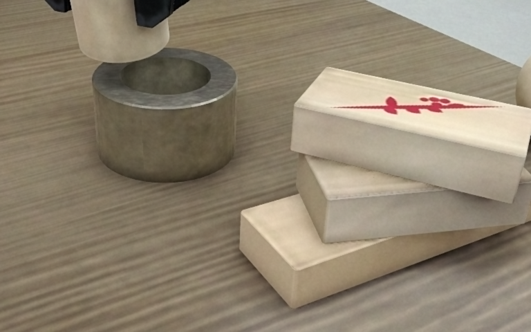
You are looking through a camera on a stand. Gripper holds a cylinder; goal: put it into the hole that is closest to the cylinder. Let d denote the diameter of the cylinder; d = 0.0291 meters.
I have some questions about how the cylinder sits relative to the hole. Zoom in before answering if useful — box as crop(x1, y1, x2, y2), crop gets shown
crop(0, 0, 260, 260)
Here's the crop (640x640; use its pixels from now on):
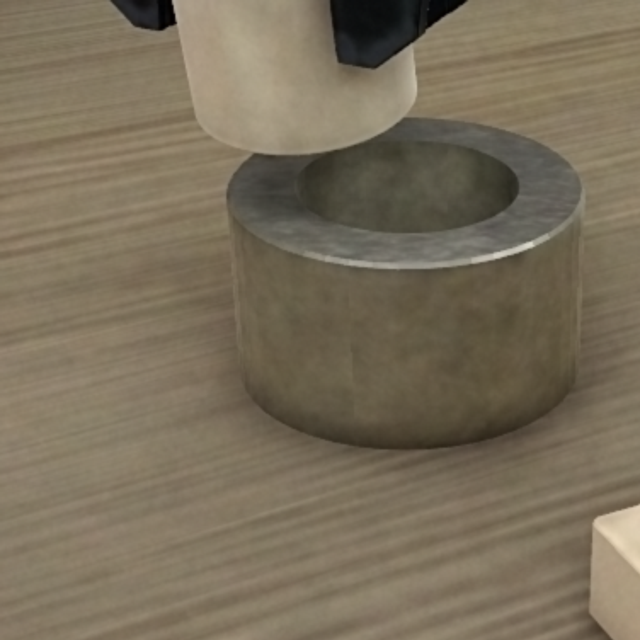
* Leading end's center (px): (306, 98)
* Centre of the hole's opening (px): (407, 184)
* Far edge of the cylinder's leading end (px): (306, 47)
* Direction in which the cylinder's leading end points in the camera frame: [0.02, 0.78, 0.63]
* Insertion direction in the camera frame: [-0.05, 0.85, 0.52]

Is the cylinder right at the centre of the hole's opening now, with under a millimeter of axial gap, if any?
No
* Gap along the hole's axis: 12.4 mm
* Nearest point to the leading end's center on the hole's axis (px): (405, 98)
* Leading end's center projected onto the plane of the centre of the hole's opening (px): (311, 185)

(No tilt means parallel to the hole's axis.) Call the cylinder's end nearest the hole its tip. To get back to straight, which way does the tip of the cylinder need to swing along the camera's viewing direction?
Toward the camera
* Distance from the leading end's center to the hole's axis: 13.0 mm
